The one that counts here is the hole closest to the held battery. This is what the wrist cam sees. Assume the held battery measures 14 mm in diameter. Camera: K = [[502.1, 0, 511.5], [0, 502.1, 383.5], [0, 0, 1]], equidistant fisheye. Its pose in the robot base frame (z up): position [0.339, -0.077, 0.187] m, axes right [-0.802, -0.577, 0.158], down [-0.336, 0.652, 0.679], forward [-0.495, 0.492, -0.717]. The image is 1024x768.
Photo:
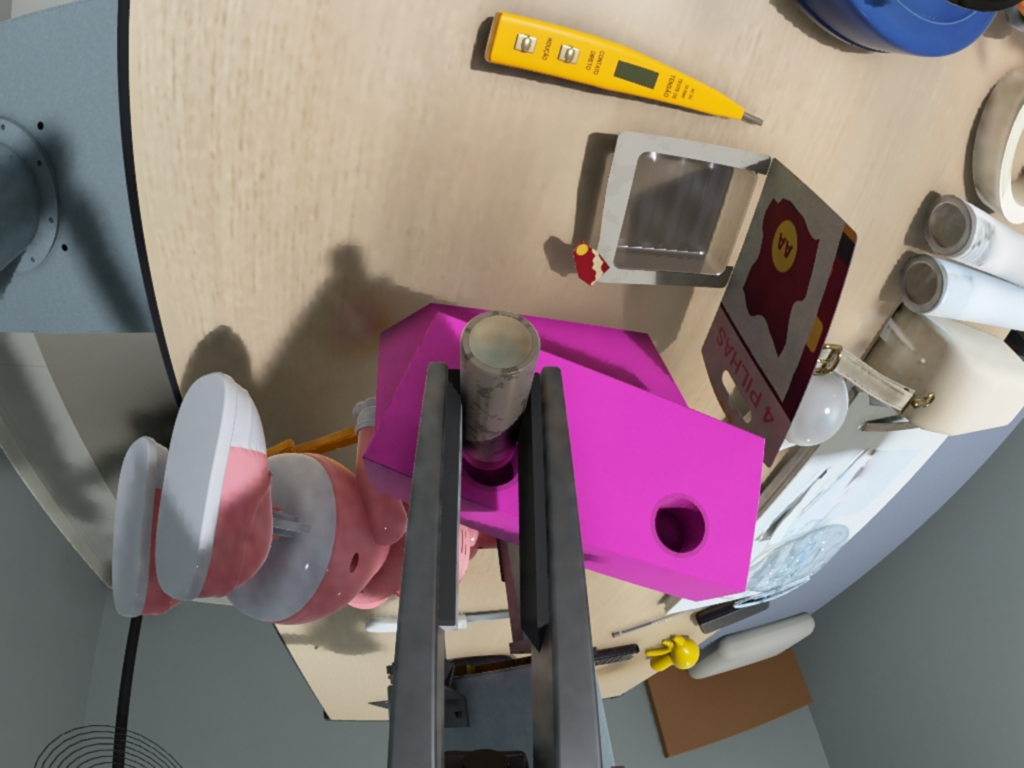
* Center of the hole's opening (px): [491, 457]
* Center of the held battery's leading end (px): [487, 447]
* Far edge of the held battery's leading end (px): [495, 425]
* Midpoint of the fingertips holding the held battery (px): [491, 399]
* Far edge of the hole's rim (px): [500, 431]
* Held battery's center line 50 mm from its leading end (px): [500, 341]
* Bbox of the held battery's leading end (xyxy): [462, 423, 513, 471]
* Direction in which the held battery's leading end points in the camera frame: [-0.09, 0.48, 0.87]
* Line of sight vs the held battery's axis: 22 degrees
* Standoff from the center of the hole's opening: 11.5 mm
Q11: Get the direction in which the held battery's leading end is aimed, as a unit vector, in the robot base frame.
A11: [-0.52, 0.79, -0.31]
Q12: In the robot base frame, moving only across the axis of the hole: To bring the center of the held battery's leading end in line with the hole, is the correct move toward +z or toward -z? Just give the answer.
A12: -z
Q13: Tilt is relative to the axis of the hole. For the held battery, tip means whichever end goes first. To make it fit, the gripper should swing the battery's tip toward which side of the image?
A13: Left
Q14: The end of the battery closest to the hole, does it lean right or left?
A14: It leans right.
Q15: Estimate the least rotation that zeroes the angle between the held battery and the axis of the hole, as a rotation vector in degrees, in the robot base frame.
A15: [0, -2, -4]
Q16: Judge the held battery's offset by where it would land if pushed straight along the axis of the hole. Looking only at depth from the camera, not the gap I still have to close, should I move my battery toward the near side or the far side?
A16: Toward the far side.
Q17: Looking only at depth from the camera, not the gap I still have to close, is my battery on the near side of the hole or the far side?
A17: It's on the near side.
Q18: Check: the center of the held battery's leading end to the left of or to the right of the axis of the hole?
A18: Left
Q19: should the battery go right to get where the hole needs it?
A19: yes
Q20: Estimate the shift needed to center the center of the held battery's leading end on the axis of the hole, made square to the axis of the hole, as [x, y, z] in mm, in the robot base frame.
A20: [-2.1, -1.6, -1.1]
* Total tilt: 4 degrees
